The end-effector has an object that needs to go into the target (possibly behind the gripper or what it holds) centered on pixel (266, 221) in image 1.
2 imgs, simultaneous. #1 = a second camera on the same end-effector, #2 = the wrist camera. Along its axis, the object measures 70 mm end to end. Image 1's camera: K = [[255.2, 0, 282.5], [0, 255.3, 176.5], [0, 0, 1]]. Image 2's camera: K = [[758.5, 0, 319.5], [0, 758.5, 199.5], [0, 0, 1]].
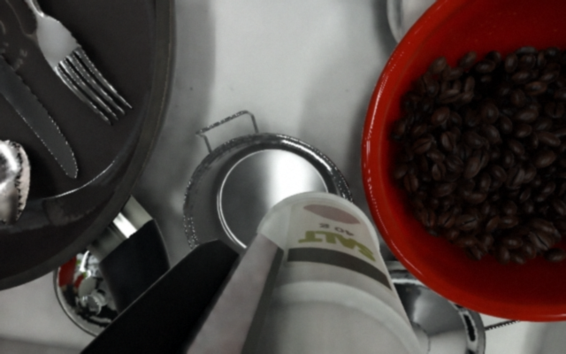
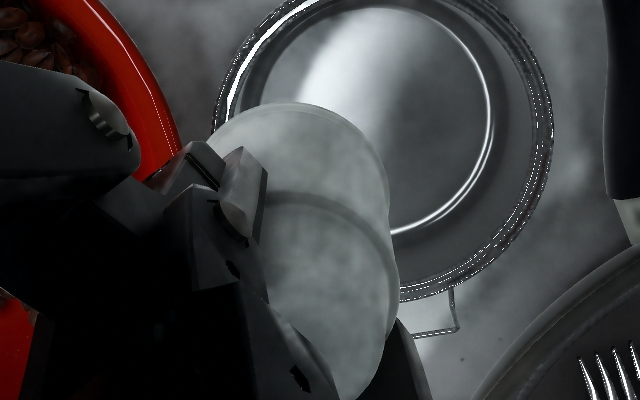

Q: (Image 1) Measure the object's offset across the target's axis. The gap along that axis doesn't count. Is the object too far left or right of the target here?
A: right

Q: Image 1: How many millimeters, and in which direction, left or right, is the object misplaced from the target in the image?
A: 24 mm, right

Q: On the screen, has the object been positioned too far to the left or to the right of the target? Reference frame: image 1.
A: It has been positioned too far to the right.

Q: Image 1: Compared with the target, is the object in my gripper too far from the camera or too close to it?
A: It's too close to the camera.
